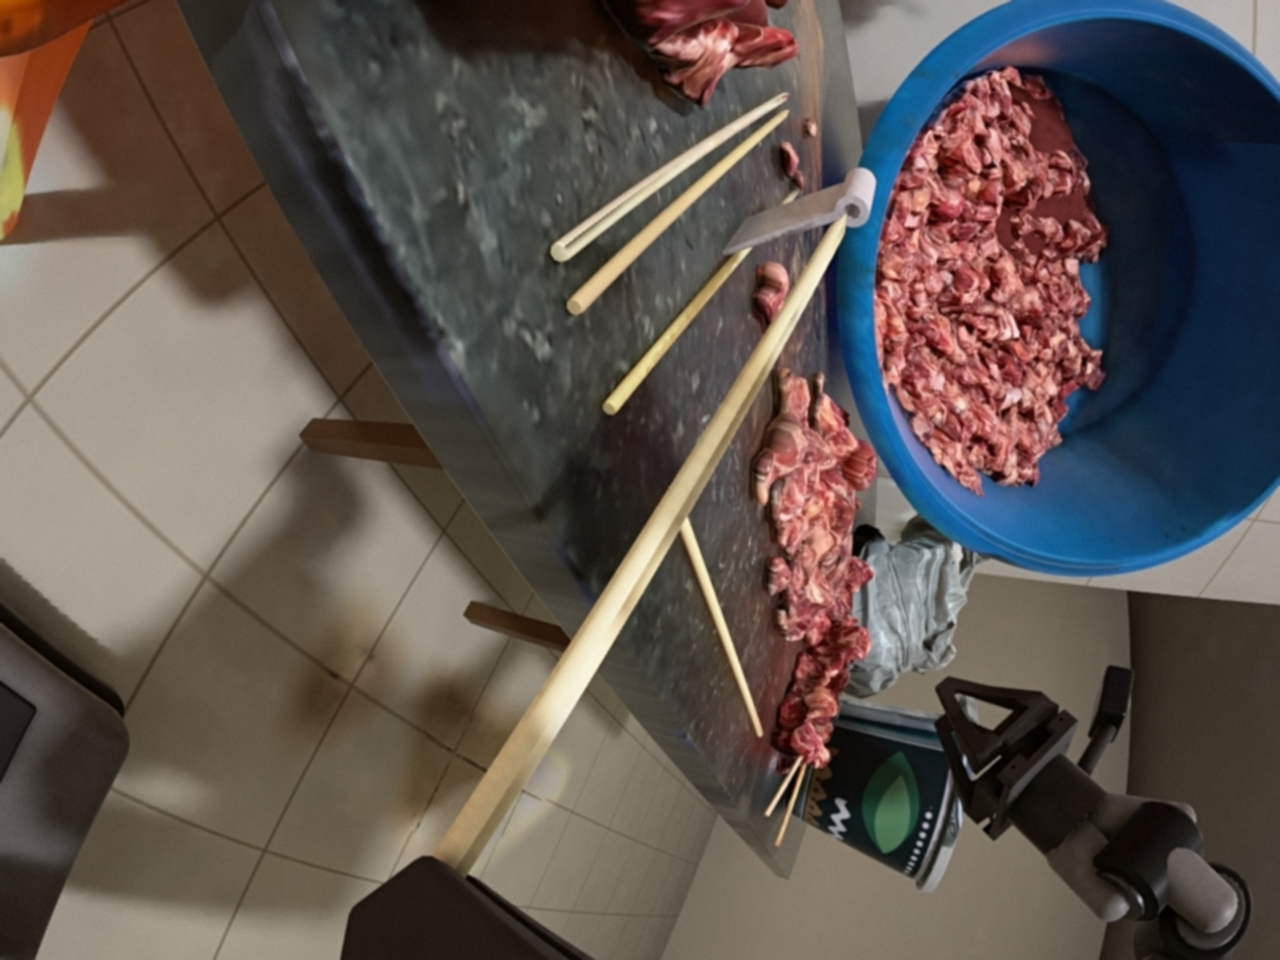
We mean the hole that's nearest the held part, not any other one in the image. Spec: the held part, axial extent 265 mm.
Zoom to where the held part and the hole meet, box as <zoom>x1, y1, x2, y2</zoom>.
<zoom>800, 160, 900, 260</zoom>
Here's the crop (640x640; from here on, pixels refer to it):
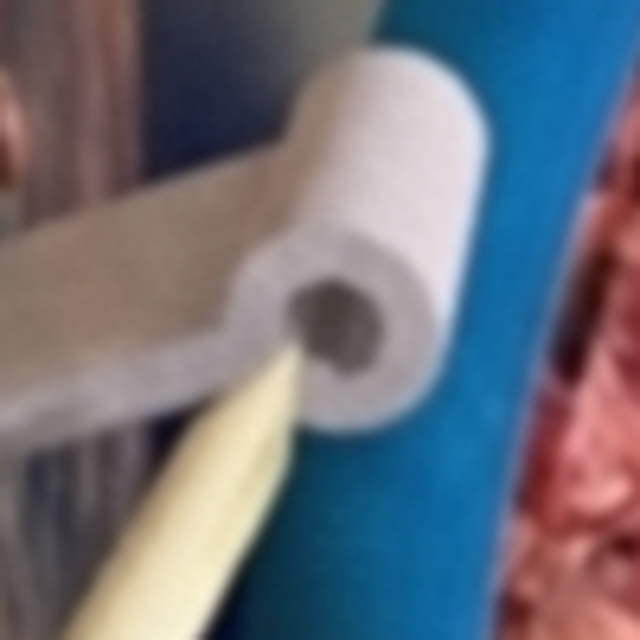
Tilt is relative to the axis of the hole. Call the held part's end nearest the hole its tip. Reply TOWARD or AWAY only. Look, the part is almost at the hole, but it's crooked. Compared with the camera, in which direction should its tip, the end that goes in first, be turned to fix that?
AWAY
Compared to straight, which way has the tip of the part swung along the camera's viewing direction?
Toward the camera
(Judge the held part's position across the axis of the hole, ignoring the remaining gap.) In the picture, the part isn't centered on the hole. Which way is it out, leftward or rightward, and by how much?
Leftward, 1.6 mm
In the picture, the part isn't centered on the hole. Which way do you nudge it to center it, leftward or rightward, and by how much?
Rightward, 1.6 mm
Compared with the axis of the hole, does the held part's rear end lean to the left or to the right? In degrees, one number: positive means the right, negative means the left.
-4
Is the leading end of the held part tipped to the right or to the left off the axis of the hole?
right
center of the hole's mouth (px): (333, 329)
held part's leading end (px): (293, 351)
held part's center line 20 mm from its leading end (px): (215, 489)
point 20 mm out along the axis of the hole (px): (294, 458)
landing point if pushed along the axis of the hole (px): (308, 306)
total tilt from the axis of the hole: 5°
